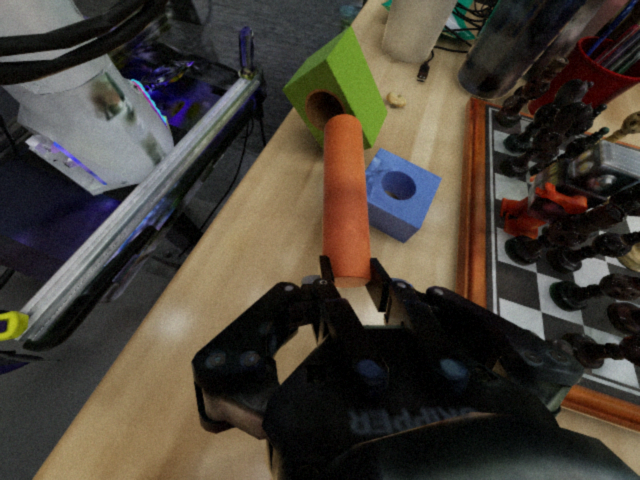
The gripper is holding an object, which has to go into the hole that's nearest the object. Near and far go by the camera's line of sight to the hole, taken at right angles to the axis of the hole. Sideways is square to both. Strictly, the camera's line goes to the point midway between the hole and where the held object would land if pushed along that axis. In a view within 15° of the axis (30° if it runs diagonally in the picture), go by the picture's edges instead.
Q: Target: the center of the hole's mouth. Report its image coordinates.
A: [325, 112]
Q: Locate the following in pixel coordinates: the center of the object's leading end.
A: [342, 130]
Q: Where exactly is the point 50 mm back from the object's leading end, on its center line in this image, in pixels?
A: [343, 171]
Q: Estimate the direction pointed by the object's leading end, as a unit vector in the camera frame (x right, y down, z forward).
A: [0.02, -0.92, 0.39]
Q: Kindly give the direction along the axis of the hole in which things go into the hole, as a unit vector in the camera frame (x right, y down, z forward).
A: [0.39, -0.83, 0.41]
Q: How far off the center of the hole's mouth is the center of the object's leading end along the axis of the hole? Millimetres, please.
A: 16.5 mm
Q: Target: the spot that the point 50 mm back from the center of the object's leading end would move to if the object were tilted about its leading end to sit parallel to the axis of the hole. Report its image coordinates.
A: [323, 166]
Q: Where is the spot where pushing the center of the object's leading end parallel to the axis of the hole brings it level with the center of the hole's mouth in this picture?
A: [348, 120]
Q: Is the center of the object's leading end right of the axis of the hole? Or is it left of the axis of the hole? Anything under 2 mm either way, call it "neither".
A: Right
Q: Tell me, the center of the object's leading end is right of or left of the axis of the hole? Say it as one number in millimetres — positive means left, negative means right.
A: -23.8
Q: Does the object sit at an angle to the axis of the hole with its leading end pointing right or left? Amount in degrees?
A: Left, 21 degrees
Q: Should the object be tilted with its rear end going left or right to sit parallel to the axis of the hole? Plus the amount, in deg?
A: Left, 21 degrees
